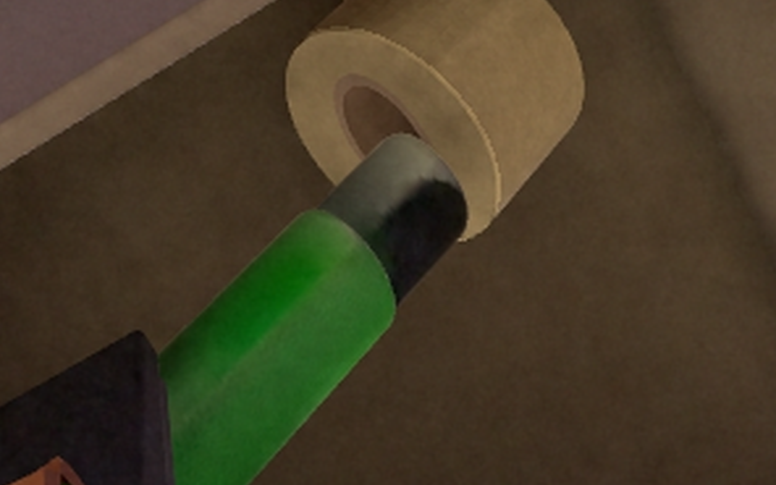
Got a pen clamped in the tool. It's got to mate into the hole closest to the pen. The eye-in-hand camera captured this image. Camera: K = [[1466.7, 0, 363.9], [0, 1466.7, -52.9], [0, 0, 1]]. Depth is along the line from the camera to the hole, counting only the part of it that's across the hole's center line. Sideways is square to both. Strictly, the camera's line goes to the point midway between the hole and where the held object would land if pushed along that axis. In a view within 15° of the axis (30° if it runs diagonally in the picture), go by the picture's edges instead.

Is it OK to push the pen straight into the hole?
No. Shift the pen 0.9 cm left and 2.0 cm to the far side. Then push it straight in.
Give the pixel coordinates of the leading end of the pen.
(431, 179)
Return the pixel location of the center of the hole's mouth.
(386, 139)
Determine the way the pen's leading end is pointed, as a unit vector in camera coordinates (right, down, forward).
[0.60, -0.50, 0.62]
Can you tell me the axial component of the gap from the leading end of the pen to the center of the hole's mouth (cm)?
1.4 cm
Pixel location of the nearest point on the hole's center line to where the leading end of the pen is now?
(337, 190)
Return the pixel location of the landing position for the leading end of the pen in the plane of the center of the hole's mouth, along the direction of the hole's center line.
(480, 124)
